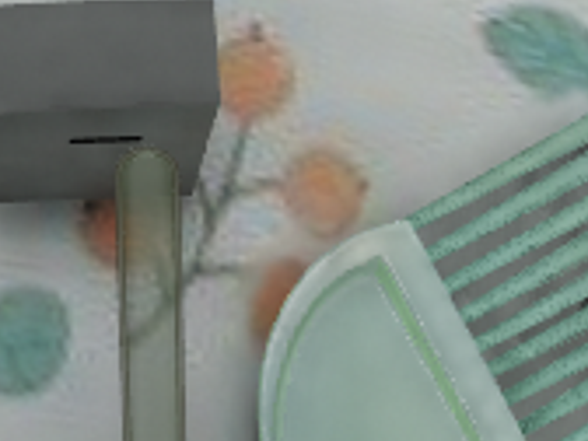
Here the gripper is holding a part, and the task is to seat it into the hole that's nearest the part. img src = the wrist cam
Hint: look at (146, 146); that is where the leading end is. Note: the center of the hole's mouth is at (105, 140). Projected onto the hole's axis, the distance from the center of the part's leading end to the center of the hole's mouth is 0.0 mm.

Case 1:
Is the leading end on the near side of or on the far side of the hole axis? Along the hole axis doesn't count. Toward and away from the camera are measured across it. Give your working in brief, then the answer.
Leading end at (146, 146), hole at (105, 140)
Gap along the axis ≈ 0.0 mm
Pushed straight in, it lands at (146, 146)
Its miss has a component of 8.2 px to the far side
Scale that way ≈ 1.83 px/mm
Offset = 8.2 / 1.83 = 4.5 mm
So: far side

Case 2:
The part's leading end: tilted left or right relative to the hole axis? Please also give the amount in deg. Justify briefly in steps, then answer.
Leading end at (146, 146)
30 mm back along its center line: (151, 327)
If it were straight, that would be at (153, 327)
The difference has a component of 2.4 px left
At about 6.26 px/mm, that's 2.4 / 6.26 = 0.4 mm
Its back end leans asin(0.4 / 30) = 1° that way, so its leading end points right
So: right, 1°

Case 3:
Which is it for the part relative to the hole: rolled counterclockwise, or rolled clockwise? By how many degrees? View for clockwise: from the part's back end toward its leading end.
counterclockwise, 1°

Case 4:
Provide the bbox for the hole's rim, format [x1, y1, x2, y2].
[68, 136, 142, 143]

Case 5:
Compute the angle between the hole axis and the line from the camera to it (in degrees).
72°

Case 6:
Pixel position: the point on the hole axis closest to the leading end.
(105, 140)
